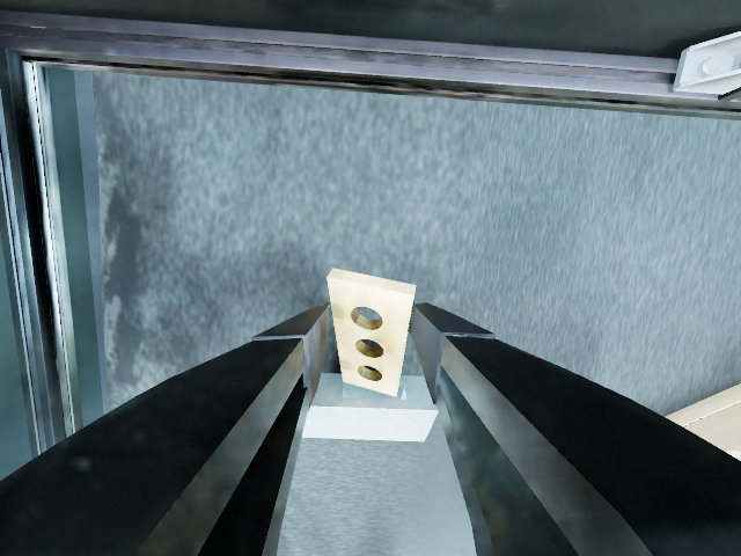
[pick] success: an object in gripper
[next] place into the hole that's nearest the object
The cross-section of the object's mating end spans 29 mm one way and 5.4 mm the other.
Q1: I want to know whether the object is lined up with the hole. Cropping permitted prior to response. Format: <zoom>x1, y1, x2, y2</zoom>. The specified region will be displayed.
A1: <zoom>270, 250, 440, 420</zoom>
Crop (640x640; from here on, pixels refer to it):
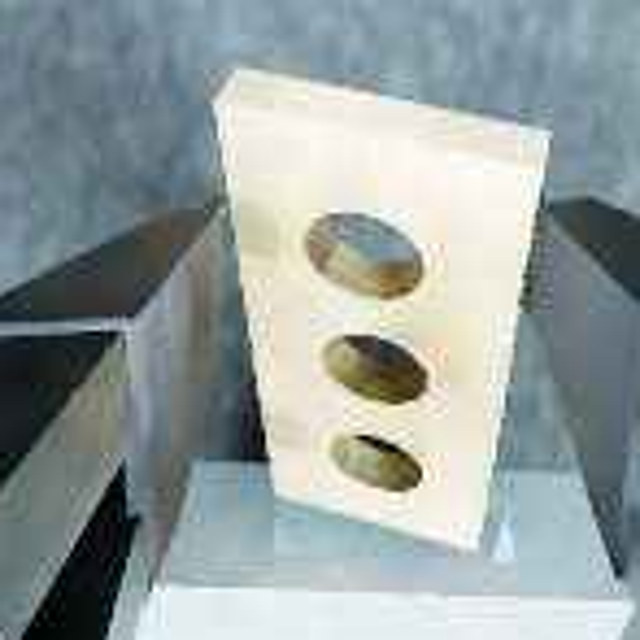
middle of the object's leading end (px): (378, 505)
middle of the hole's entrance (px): (393, 522)
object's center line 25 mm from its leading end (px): (379, 402)
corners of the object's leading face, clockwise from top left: (288, 461), (484, 515), (476, 553), (274, 495)
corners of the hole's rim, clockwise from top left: (279, 486), (508, 493), (513, 561), (271, 553)
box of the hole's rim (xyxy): [271, 486, 513, 561]
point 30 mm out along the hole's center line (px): (396, 410)
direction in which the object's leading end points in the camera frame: [0.00, 0.76, 0.65]
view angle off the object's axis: 27°
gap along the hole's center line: 0.5 cm
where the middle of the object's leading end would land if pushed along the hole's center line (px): (378, 522)
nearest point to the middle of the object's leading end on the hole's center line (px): (393, 505)
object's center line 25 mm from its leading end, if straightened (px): (379, 409)

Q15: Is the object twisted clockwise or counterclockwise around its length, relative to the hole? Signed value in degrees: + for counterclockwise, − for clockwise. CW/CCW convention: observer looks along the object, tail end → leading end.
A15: -14

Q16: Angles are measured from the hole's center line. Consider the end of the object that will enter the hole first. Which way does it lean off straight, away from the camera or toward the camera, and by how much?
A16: Toward the camera, 2°

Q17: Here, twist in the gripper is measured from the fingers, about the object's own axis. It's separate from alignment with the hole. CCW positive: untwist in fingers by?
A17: +16°

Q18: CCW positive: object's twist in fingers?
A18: -16°
